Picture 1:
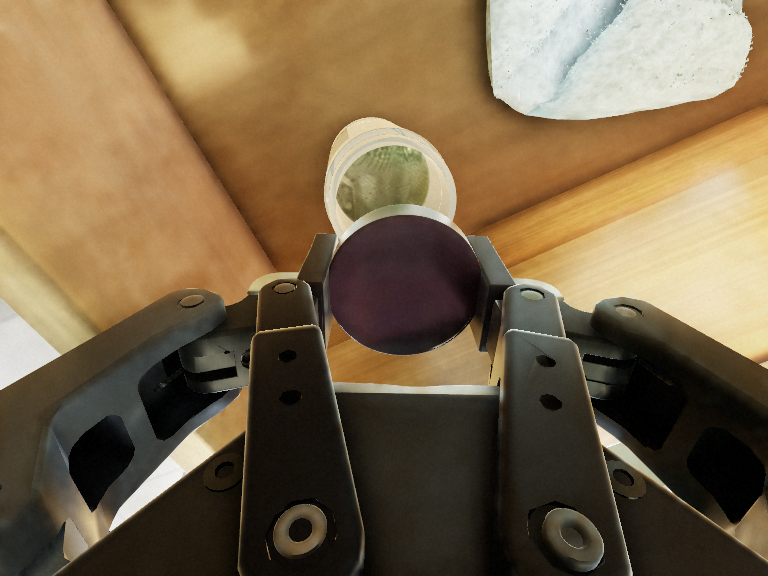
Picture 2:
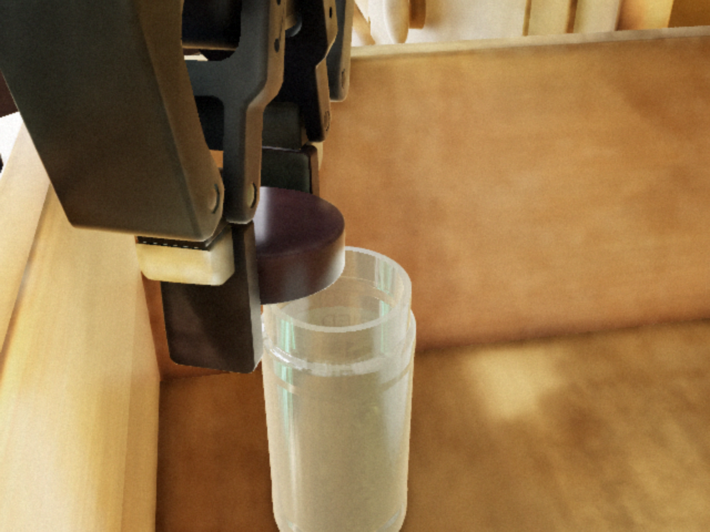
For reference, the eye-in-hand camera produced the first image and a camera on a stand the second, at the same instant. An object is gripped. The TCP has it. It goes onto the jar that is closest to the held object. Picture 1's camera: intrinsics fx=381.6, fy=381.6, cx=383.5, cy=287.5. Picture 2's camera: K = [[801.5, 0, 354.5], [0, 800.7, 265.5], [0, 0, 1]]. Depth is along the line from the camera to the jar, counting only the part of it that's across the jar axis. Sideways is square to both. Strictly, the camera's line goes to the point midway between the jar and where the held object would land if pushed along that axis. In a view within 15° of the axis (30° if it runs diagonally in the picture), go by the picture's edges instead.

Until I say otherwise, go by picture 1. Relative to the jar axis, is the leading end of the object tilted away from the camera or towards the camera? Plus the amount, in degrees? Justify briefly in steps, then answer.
Leading end at (402, 274)
10 mm back along its center line: (404, 289)
If it were straight, that would be at (408, 289)
The difference has a component of 1.8 px towards the camera
At about 3.08 px/mm, that's 1.8 / 3.08 = 0.6 mm
Its rear end leans asin(0.6 / 10) = 3° that way, so its leading end points away from the camera
So: away, 3 degrees
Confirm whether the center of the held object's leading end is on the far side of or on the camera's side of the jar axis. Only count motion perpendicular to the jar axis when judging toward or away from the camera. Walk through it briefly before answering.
Picture 1: leading end at (402, 274), jar at (393, 206)
Picture 2: leading end at (258, 262), jar at (336, 285)
Let g be the gap along the axis, d the offset away from picture 1's camera, and s the offset to the right in picture 1
s ≈ -5.8 mm
In picture 1 it looks 19.5 mm out along the axis: 0.29 g + 0.95 d + 0.08 s = 19.5
In picture 2 it looks 6.4 mm out along the axis: 0.81 g - 0.08 d - 0.58 s = 6.4
Solving: g = 5.7 mm, d = 19.3 mm
So: far side
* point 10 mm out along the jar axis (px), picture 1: (398, 215)
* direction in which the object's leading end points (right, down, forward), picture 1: [0.01, -0.44, 0.90]
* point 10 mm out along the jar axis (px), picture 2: (335, 252)
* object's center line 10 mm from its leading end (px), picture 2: (257, 226)
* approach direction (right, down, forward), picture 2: [0.01, 0.83, 0.56]
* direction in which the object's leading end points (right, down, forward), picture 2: [-0.03, 0.89, 0.46]
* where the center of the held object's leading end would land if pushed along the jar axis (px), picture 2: (259, 280)
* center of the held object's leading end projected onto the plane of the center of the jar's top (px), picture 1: (399, 267)
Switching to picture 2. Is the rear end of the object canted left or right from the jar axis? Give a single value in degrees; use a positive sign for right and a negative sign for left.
+3
